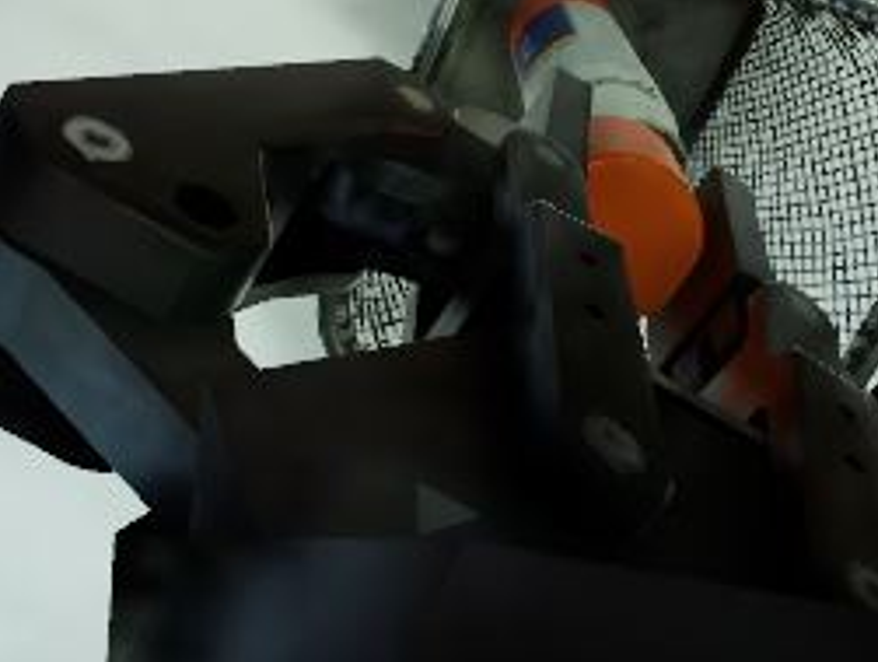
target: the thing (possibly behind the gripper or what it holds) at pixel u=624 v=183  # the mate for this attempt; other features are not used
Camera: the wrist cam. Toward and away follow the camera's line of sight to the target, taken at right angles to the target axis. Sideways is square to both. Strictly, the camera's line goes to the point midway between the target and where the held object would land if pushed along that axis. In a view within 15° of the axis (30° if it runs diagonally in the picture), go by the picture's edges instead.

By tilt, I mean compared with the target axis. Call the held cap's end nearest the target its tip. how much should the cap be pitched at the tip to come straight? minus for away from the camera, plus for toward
+7°

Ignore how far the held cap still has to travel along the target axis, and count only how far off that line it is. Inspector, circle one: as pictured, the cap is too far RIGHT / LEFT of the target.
Left

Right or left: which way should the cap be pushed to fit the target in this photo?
It should be pushed to the right.

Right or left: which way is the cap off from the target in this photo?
It's off to the left.
